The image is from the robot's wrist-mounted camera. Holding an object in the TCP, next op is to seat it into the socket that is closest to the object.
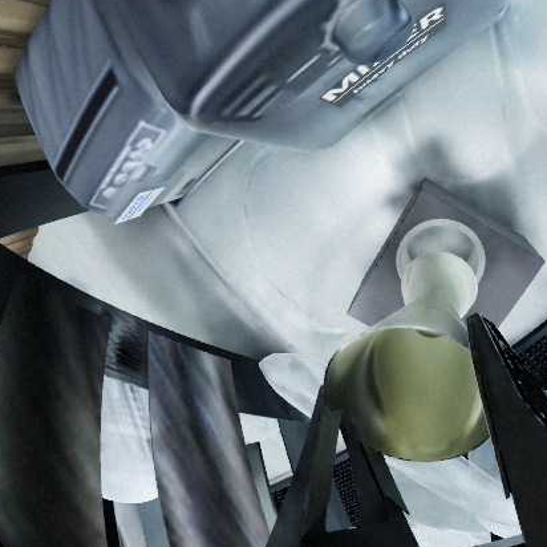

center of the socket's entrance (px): [440, 262]
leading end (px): [439, 287]
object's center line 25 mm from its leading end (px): [434, 307]
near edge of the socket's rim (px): [438, 225]
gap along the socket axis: 23.2 mm
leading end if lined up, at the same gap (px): [441, 275]
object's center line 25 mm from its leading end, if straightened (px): [439, 307]
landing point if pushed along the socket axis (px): [438, 273]
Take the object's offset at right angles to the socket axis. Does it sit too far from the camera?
Yes.
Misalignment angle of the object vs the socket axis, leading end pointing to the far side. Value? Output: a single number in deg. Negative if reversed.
0
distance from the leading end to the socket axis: 7.5 mm
